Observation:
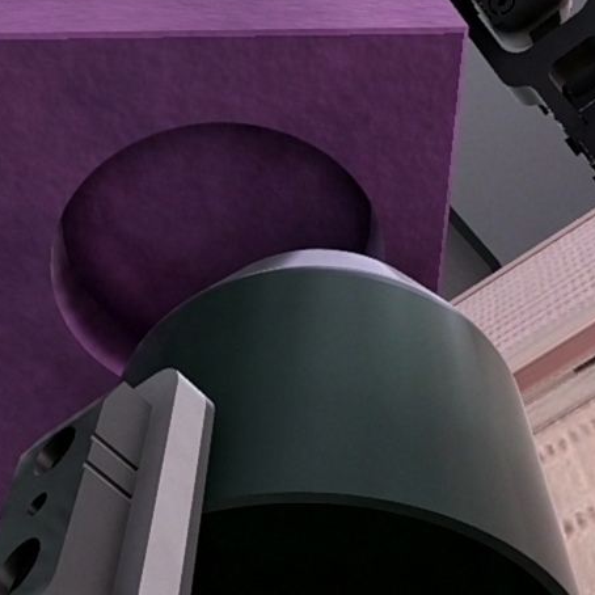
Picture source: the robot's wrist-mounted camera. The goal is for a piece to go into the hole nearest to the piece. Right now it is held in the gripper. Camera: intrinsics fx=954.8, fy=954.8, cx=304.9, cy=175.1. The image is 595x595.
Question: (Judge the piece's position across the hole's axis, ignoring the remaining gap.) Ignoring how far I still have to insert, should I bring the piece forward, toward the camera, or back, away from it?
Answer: I should bring it forward.
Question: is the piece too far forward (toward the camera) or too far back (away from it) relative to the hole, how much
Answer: too far back, 9.1 mm
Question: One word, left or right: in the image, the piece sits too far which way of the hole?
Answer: right
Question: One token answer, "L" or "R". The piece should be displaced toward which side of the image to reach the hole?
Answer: L
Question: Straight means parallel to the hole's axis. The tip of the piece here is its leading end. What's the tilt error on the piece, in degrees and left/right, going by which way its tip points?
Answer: 7° right
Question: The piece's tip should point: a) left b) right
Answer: a
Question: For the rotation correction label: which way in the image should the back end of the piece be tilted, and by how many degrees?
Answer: Right, 7°
